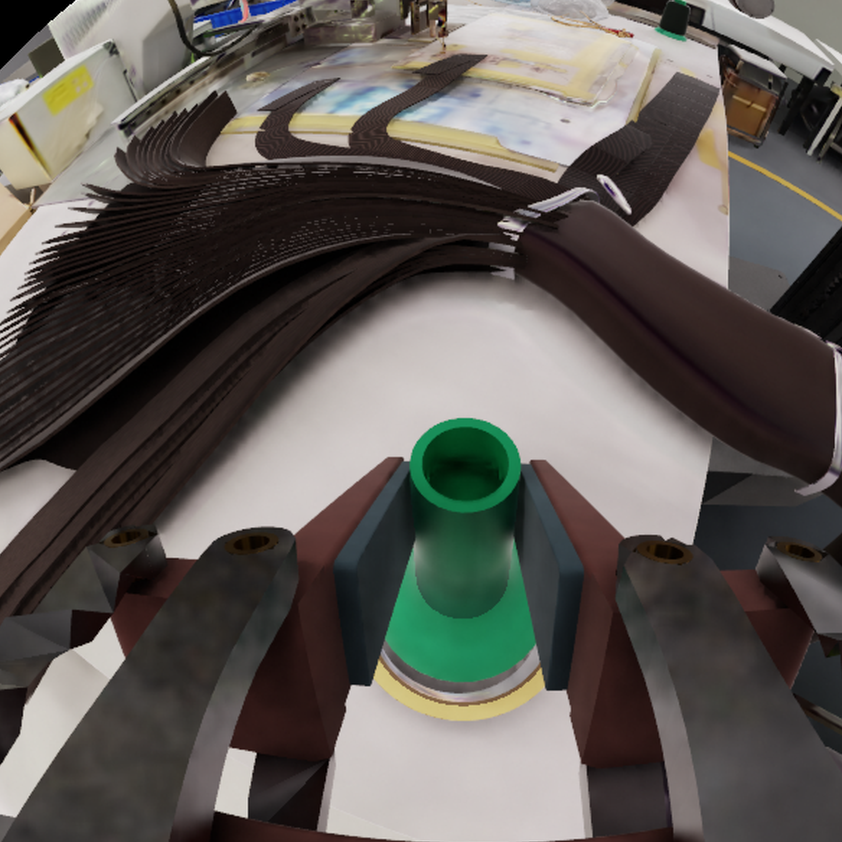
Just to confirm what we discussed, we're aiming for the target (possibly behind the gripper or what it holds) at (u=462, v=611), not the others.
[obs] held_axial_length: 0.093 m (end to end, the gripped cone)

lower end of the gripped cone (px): (461, 593)
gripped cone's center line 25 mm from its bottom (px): (462, 573)
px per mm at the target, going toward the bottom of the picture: 2.4
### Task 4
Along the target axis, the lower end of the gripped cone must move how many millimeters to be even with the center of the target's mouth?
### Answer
Unclear when looking along the axis: probably 5 to 26 mm. A side view would help.
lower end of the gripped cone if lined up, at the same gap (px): (462, 609)
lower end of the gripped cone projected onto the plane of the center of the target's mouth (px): (461, 596)
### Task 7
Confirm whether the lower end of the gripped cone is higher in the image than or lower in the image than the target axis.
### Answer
higher
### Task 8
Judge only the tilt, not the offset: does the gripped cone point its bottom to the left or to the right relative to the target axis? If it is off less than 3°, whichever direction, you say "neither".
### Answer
neither
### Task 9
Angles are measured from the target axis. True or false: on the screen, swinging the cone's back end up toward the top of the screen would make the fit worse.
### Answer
True
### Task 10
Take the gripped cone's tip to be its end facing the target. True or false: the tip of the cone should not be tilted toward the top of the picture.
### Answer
False
